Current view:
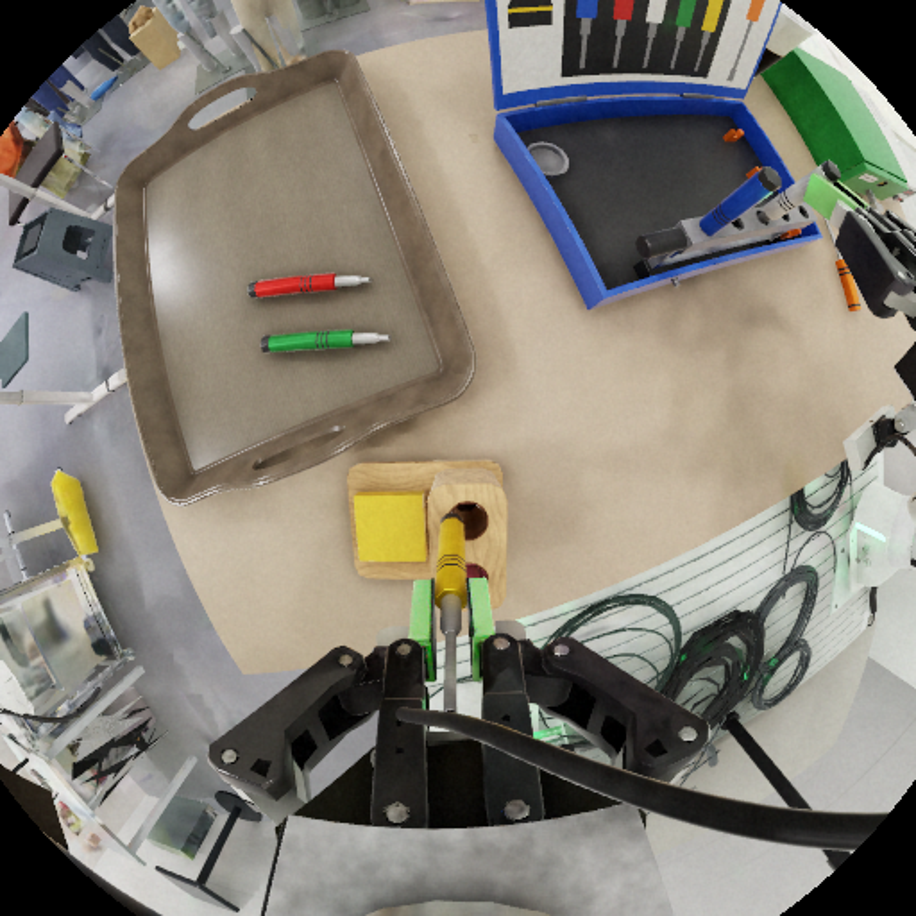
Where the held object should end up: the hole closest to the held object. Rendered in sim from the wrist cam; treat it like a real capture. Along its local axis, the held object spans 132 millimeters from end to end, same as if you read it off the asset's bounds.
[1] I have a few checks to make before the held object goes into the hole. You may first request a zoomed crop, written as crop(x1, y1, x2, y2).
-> crop(370, 440, 550, 620)
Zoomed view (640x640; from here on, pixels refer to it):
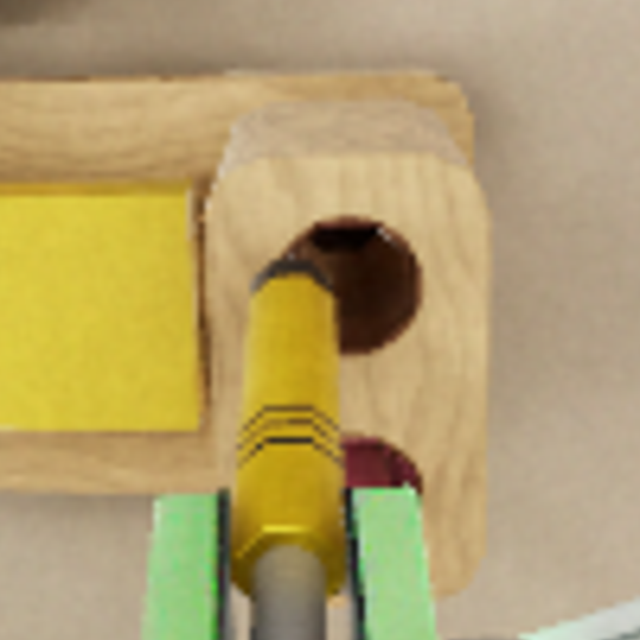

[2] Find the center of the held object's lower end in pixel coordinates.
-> (292, 292)

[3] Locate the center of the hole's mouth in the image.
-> (348, 287)

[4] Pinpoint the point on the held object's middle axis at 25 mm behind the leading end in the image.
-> (291, 365)

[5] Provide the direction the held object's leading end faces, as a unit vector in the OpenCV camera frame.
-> [-0.01, -0.27, 0.96]

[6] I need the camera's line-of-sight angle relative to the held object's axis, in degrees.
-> 25.4

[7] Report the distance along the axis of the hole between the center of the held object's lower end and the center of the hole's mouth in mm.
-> Unclear from this far: probably 0 to 20 mm. A closer look would settle it.

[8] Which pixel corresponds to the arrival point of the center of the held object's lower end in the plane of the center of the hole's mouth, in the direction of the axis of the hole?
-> (292, 287)

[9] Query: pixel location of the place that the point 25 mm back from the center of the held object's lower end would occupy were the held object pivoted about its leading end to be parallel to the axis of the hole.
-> (290, 341)

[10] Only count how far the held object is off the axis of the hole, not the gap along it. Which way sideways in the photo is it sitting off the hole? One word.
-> left

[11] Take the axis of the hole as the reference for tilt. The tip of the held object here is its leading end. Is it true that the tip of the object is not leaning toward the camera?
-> No

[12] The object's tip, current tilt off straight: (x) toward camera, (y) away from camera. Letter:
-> x

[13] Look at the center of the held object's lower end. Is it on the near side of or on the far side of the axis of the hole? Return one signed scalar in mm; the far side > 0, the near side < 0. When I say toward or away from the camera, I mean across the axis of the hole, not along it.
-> -0.4
